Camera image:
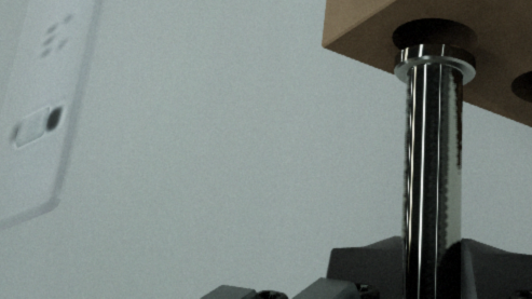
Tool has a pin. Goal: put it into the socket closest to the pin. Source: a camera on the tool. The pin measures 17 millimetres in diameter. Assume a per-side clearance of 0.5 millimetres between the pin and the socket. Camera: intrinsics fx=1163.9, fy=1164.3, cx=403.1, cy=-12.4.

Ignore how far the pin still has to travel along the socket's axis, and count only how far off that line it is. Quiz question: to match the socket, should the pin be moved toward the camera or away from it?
Toward it

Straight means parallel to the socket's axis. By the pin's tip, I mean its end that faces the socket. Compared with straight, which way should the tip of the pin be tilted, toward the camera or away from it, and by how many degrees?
Away from the camera, 3.5°
